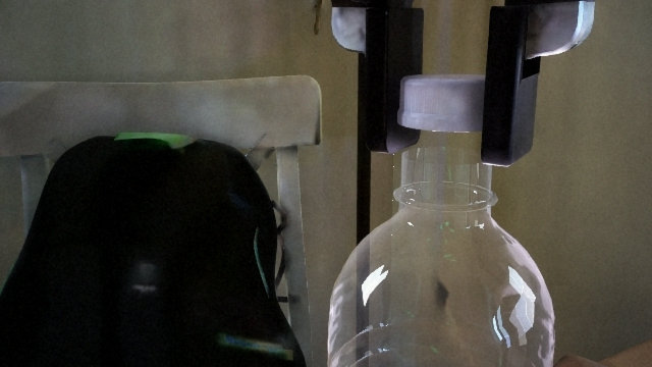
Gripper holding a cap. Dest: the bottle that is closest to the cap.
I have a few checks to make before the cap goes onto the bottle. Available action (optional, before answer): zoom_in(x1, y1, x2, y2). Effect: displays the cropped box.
zoom_in(330, 10, 560, 240)
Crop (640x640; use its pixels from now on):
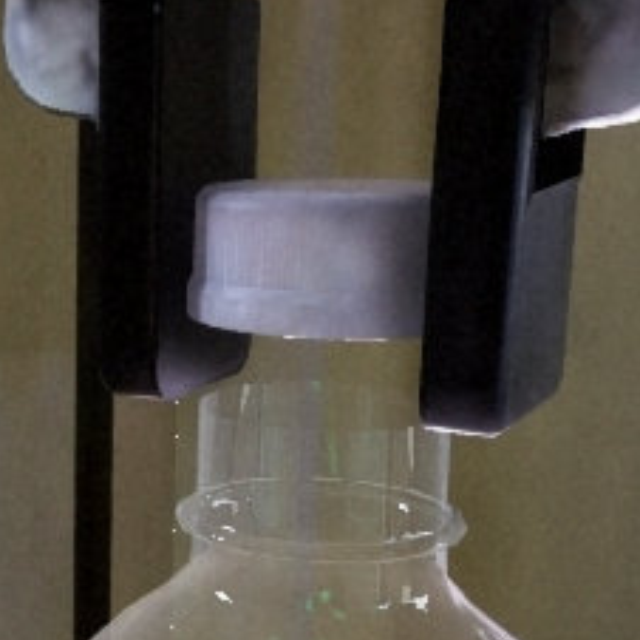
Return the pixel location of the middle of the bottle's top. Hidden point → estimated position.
[319, 504]
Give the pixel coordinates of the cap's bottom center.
[336, 316]
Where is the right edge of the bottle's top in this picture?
[468, 512]
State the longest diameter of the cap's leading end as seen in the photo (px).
304
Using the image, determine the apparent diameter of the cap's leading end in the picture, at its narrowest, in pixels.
44
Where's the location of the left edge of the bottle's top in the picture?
[175, 497]
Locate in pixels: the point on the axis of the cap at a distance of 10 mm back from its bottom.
[341, 209]
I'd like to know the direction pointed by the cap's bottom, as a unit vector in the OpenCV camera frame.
[0.01, 0.97, 0.25]
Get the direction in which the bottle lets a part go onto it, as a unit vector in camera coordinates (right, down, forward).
[0.00, 0.97, 0.24]
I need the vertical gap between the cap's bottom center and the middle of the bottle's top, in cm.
1.79
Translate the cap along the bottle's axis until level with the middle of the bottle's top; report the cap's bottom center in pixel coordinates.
[327, 499]
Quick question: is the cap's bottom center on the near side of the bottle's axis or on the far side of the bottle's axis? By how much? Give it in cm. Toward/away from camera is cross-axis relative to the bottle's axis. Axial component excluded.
0.22 cm to the far side
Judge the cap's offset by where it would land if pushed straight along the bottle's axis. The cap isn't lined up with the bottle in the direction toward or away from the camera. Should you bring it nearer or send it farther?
Nearer
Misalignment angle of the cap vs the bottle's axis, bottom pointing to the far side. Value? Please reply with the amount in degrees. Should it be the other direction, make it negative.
0
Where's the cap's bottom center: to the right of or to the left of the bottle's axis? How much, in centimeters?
0.08 cm right
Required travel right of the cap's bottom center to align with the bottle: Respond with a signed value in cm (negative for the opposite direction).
-0.08
